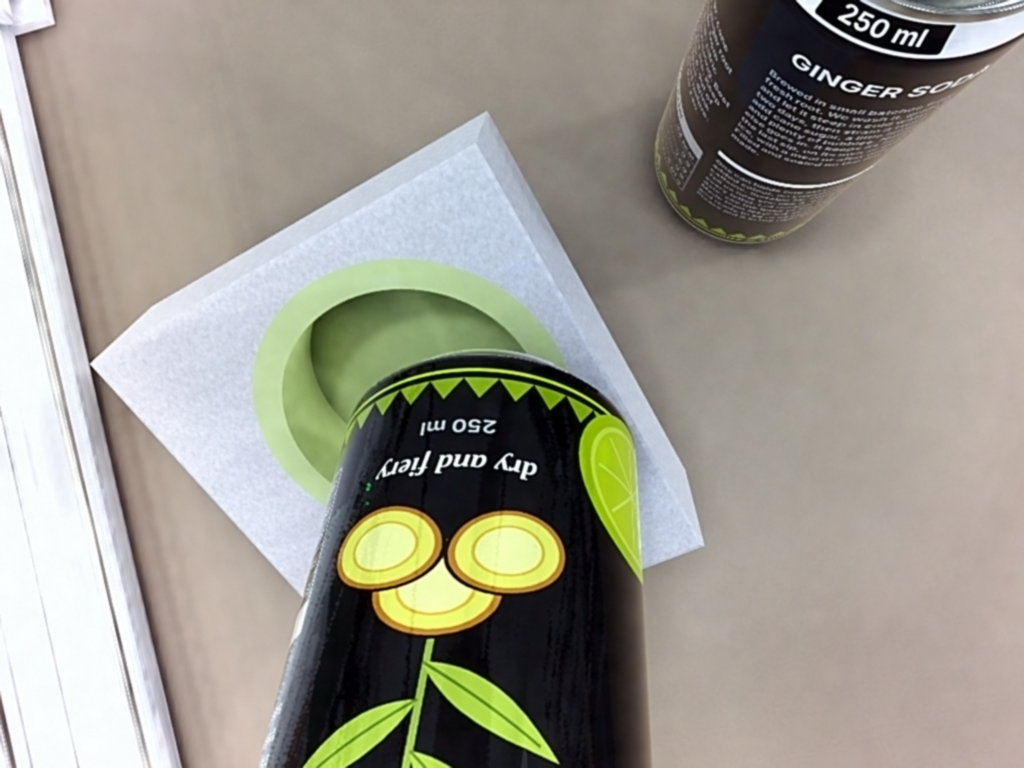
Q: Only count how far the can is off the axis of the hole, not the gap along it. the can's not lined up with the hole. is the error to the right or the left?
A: to the right
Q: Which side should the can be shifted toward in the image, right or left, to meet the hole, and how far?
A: Left, 18 mm
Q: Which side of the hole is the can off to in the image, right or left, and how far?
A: Right, 18 mm
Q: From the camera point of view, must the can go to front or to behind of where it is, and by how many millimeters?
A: To behind, 9 mm
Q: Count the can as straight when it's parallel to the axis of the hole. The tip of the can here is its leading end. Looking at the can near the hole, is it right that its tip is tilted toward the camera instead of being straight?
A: Yes
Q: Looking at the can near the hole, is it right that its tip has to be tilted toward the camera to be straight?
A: No
